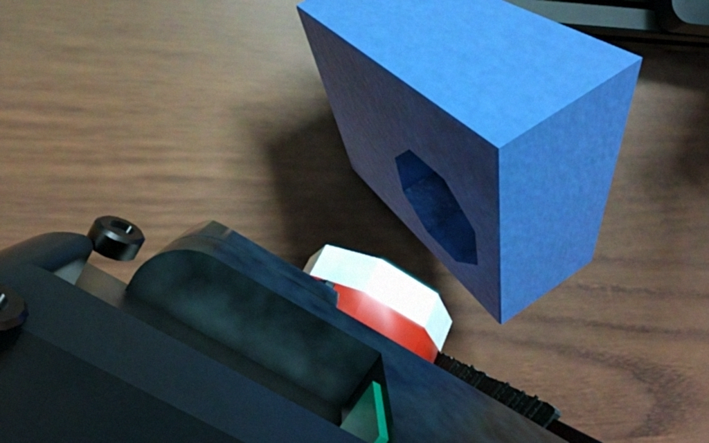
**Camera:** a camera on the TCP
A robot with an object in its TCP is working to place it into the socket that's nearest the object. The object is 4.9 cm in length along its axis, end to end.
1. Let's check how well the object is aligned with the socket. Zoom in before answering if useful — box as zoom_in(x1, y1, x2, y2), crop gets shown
zoom_in(280, 33, 690, 443)
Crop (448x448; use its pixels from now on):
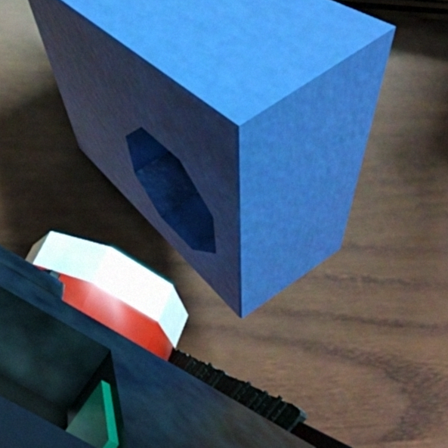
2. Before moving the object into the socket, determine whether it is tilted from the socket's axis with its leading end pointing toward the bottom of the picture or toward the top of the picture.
Up
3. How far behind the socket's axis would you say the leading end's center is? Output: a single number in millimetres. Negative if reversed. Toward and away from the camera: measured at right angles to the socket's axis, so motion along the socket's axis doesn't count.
-14.0
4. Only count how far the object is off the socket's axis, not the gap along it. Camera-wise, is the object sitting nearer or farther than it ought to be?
nearer
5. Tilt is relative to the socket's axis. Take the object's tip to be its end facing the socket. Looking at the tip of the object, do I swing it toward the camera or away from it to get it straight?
Toward
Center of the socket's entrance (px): [168, 192]
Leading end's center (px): [108, 277]
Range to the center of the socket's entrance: 15.2 cm
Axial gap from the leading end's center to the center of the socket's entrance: 30.6 mm
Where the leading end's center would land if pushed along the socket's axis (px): [203, 215]
